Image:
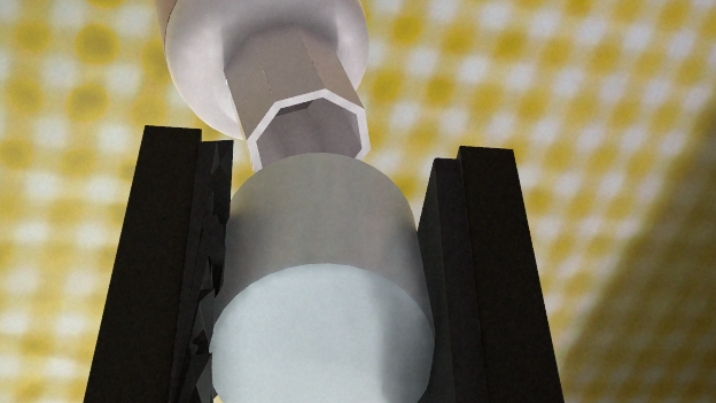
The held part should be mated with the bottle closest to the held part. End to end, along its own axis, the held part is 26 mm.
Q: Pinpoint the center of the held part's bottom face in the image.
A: (318, 238)
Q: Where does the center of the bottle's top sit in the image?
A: (309, 146)
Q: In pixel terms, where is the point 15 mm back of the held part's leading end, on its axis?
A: (320, 304)
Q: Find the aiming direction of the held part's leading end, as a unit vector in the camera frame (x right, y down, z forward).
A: [-0.05, -0.47, 0.88]
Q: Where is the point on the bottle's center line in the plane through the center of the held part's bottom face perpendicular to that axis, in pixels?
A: (361, 267)
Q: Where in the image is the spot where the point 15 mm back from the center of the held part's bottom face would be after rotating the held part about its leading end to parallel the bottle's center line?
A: (348, 315)
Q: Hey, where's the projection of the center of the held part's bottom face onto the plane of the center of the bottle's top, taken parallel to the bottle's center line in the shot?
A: (271, 117)
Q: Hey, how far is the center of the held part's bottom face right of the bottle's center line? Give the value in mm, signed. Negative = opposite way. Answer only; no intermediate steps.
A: -3.8
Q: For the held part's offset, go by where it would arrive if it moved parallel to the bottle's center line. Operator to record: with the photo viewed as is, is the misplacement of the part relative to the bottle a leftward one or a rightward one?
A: Leftward
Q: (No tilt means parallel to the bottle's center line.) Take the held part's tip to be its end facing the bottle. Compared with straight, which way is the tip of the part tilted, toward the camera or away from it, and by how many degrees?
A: Away from the camera, 12°
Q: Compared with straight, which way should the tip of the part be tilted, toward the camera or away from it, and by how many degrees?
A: Toward the camera, 12°
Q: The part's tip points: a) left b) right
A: b
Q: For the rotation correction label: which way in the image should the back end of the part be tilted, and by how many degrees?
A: Right, 10°
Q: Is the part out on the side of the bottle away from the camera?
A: No
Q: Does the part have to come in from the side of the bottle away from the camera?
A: No
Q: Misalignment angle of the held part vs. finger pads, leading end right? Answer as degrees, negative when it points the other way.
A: 0
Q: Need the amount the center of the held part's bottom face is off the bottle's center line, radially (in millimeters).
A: 8.6
